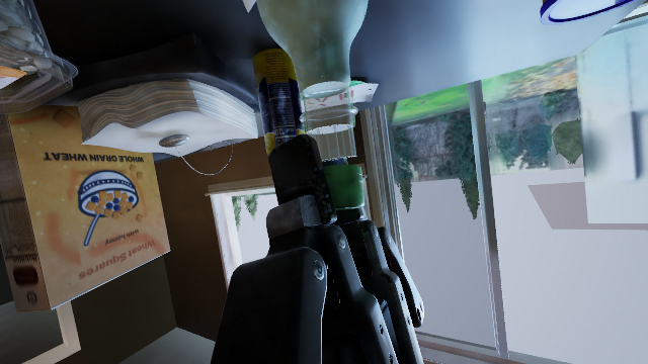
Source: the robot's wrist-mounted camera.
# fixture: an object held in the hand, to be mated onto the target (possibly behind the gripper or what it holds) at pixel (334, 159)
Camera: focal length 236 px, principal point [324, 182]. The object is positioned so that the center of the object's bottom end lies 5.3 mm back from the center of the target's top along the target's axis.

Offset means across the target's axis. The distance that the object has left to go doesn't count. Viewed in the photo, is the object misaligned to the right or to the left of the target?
Left
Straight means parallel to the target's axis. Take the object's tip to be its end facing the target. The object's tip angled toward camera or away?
away
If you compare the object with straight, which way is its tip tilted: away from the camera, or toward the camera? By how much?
Away from the camera, 12 degrees
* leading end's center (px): [332, 171]
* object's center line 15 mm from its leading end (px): [335, 204]
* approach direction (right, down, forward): [-0.14, -0.99, -0.05]
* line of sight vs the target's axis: 88°
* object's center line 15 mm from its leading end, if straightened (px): [337, 203]
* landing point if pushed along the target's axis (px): [330, 159]
